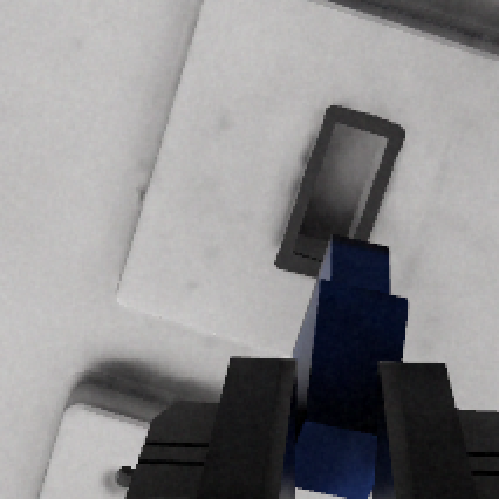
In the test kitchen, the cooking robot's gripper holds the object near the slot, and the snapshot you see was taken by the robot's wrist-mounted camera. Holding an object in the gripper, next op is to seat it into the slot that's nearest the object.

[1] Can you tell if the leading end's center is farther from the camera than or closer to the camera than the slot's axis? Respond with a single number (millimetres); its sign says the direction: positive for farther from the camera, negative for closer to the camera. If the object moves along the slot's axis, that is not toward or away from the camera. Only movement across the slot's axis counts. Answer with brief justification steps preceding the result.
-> Leading end at [339, 301], slot at [339, 196]
Gap along the axis ≈ 32.9 mm
Pushed straight in, it lands at [338, 217]
Its miss has a component of 21.4 px farther from the camera
Scale that way ≈ 7.13 px/mm
Offset = 21.4 / 7.13 = 3.0 mm
So: 3.0
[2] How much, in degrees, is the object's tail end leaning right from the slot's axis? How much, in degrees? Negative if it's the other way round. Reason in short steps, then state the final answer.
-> Leading end at [339, 301]
20 mm back along its center line: [337, 422]
If it were straight, that would be at [340, 367]
The difference has a component of 3.5 px left
At about 9.66 px/mm, that's 3.5 / 9.66 = 0.4 mm
Its tail end leans asin(0.4 / 20) = 1° that way, so its leading end points right
So: -1
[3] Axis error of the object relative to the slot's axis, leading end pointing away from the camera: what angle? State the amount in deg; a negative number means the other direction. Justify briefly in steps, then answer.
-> If it were straight, the object would be seen about 20° from end-on
It's seen about 39° from end-on
Its tail end leans 39 - 20 = 19° farther from the camera, so its leading end points closer to the camera
So: -19
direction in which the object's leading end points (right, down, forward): [0.05, -0.63, 0.78]
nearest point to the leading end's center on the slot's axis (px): [340, 276]
